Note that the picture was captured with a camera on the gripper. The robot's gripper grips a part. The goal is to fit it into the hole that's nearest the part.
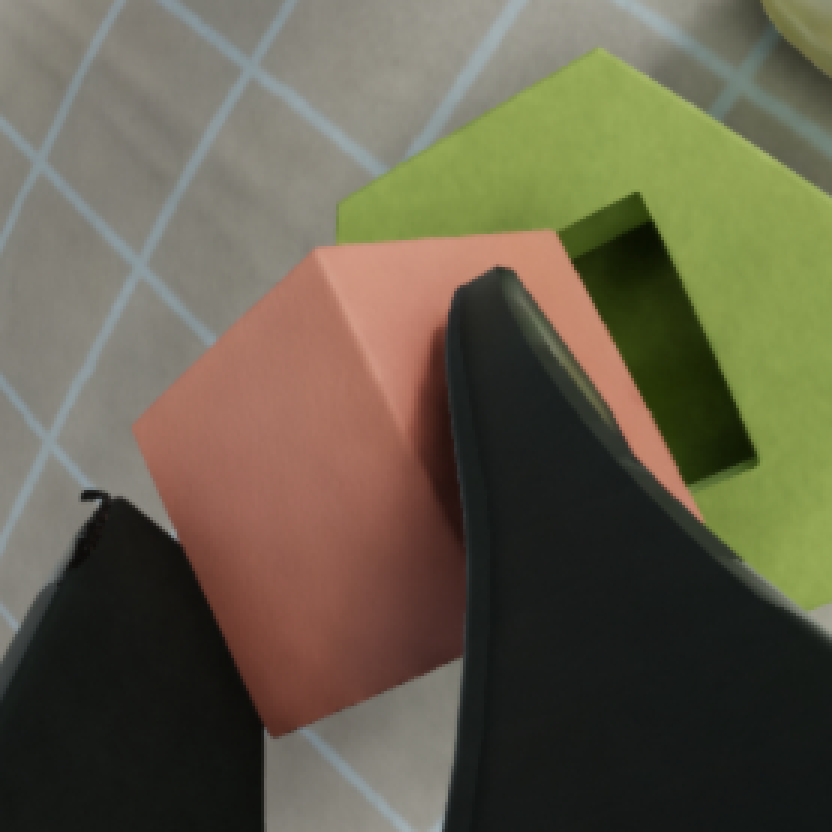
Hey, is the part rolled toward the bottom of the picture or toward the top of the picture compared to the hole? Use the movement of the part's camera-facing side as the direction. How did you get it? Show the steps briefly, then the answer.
Across its leading end, its midline runs from (448, 306) to (587, 583)
Matched to the hole, that would run from (457, 300) to (577, 587)
So it's rolled about 5° toward the top of the picture
Final answer: up
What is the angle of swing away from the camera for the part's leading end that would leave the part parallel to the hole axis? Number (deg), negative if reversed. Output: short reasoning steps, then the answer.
If it were straight, the part would be seen about 25° from end-on
It's seen about 38° from end-on
Its tail end leans 38 - 25 = 13° further from the camera, so its leading end points nearer to the camera
Final answer: 13
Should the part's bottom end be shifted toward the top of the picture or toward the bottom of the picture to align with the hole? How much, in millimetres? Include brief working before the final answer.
Leading end at (517, 442), hole at (573, 384)
Gap along the axis ≈ 14.5 mm
Pushed straight in, it lands at (564, 427)
Its miss has a component of 39.3 px toward the bottom of the picture
Scale that way ≈ 8.13 px/mm
Offset = 39.3 / 8.13 = 4.8 mm
Final answer: up, 4.8 mm
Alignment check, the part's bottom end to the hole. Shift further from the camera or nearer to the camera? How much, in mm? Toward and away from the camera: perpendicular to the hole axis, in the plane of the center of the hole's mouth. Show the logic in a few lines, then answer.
Leading end at (517, 442), hole at (573, 384)
Gap along the axis ≈ 14.5 mm
Pushed straight in, it lands at (564, 427)
Its miss has a component of 19.8 px further from the camera
Scale that way ≈ 7.53 px/mm
Offset = 19.8 / 7.53 = 2.6 mm
Final answer: nearer, 2.6 mm
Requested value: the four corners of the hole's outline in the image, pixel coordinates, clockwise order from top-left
(404, 313), (638, 188), (762, 465), (511, 566)
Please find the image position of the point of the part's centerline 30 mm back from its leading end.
(323, 505)
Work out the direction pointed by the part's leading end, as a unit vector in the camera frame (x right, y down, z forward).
[0.63, -0.17, 0.76]
